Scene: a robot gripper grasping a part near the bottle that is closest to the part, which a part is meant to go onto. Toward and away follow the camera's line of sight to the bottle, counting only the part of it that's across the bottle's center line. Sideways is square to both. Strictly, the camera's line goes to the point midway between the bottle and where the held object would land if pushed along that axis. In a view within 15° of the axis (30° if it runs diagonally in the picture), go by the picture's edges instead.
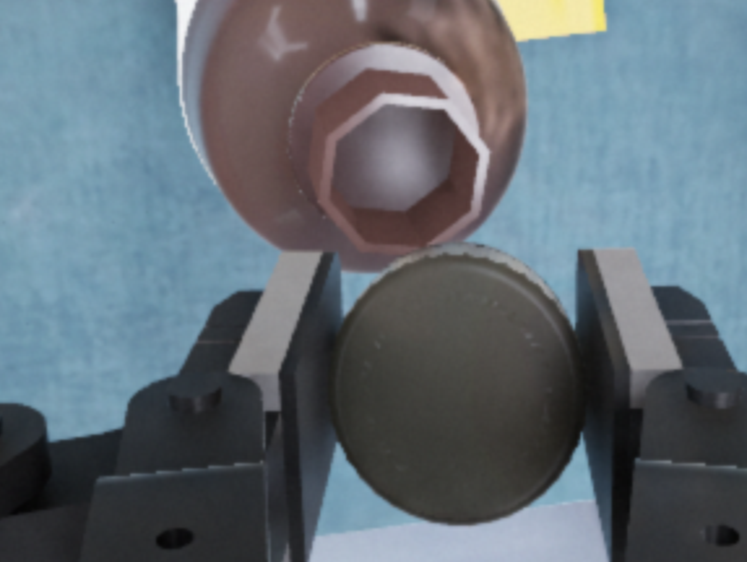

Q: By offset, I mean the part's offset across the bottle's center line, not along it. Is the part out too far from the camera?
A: Yes

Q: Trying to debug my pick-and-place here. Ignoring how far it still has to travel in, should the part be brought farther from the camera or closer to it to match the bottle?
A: Closer

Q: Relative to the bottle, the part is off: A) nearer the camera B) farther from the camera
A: B

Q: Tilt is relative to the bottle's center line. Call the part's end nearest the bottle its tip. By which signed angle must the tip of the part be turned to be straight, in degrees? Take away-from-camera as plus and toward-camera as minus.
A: -22°

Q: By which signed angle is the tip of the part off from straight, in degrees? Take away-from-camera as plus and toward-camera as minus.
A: +22°

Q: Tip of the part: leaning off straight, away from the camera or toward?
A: Away

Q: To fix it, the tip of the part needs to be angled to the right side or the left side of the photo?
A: It needs to be angled to the left side.

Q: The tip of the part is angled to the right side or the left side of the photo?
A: It is angled to the right side.

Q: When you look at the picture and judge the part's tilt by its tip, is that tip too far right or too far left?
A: The tip is too far right.
